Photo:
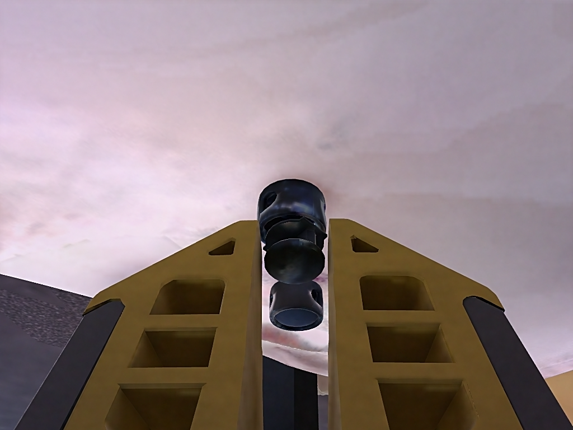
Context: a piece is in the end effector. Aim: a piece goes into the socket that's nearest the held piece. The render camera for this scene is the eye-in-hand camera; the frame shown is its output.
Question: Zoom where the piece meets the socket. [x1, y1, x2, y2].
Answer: [230, 170, 350, 290]
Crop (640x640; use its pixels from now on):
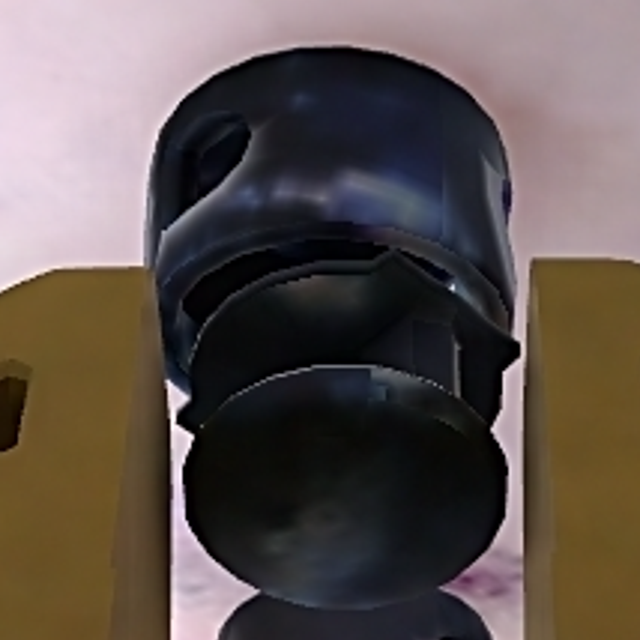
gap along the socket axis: 3 mm
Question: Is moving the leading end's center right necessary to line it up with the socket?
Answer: no
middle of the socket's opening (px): (328, 338)
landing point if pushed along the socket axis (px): (346, 307)
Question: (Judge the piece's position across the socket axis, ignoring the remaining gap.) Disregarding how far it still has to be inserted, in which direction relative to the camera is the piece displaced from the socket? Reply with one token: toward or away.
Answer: toward
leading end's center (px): (346, 373)
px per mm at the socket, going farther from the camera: 13.8
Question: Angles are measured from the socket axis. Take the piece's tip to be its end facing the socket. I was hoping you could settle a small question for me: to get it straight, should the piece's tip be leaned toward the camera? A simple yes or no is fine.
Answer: Yes
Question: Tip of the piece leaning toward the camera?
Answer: No
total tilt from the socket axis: 10 degrees
